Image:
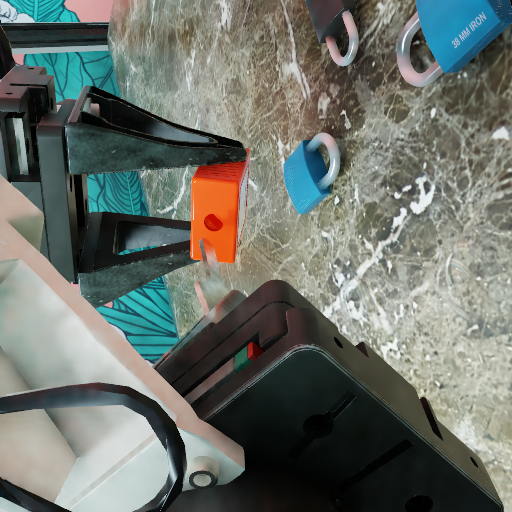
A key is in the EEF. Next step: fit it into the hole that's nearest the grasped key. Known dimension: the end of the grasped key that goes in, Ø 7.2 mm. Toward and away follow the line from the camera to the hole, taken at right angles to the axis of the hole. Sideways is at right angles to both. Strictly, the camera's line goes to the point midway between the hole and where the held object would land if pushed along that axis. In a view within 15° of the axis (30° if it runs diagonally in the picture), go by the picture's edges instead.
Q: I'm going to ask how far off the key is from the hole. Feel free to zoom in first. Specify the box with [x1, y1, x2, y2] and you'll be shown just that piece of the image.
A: [150, 190, 250, 290]
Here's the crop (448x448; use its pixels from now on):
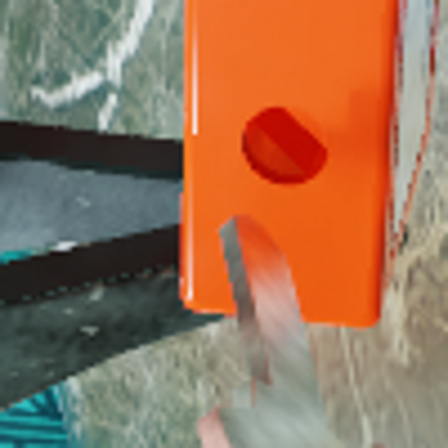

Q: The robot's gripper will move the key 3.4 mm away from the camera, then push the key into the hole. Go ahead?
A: No. That move goes the wrong way. Swing the key's rear end 18.1° left, pivoting on its leading end. Move the key 3.4 mm toward the camera. Then push it straight in.
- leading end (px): (248, 227)
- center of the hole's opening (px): (285, 146)
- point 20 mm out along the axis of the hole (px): (248, 241)
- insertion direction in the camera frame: [0.10, -0.47, 0.88]
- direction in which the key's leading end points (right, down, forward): [-0.19, -0.57, 0.80]
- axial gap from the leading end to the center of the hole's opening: 11.5 mm
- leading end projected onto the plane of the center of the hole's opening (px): (269, 173)
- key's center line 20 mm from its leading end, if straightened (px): (208, 332)
